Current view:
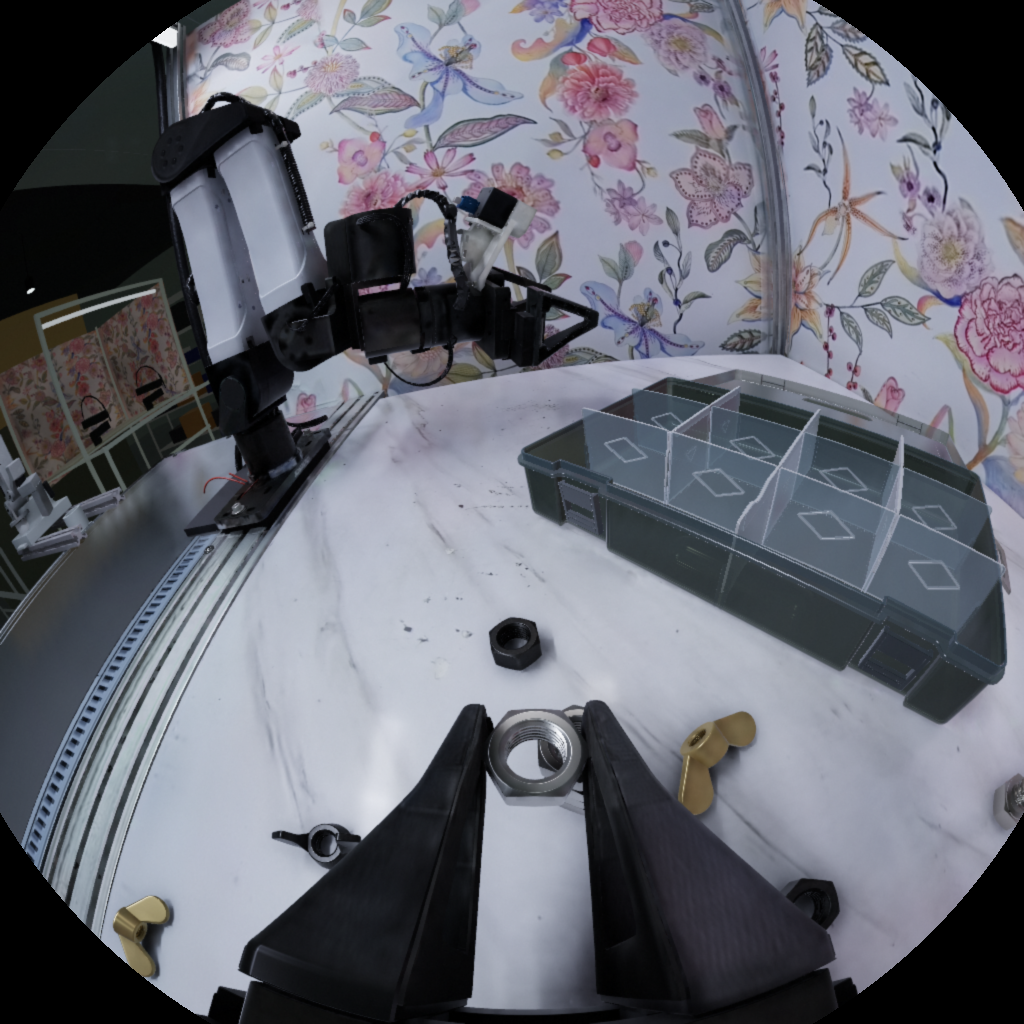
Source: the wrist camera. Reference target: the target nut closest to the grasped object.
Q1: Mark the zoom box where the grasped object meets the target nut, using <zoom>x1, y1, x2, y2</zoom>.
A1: <zoom>390, 580, 700, 890</zoom>
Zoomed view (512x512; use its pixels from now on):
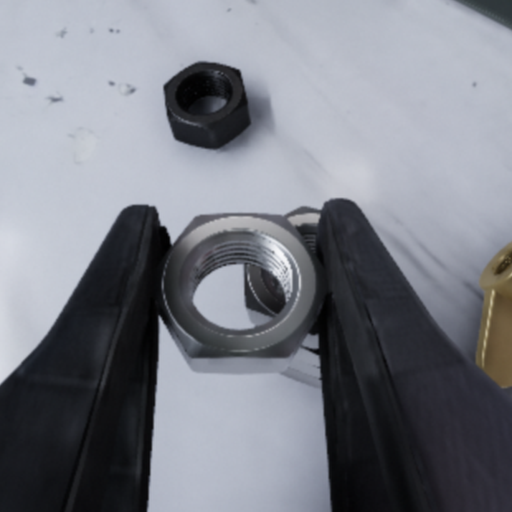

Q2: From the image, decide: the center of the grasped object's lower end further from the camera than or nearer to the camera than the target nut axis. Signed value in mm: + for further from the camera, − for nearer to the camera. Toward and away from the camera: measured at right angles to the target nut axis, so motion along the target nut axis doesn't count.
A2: -10.0

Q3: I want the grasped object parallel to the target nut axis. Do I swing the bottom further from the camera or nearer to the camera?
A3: nearer

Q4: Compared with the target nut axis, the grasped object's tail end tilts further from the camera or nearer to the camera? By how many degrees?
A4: 2.4 deg nearer

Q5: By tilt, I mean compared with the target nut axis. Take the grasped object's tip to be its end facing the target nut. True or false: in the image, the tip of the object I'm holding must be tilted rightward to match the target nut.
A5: True
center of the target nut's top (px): [307, 264]
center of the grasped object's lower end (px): [239, 306]
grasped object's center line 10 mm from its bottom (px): [239, 285]
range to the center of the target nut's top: 12.7 cm
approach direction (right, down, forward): [0.15, 0.82, 0.56]
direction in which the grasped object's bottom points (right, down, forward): [0.03, 0.81, 0.59]
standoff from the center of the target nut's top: 10.9 mm
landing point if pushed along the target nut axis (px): [245, 326]
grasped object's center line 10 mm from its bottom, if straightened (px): [231, 284]
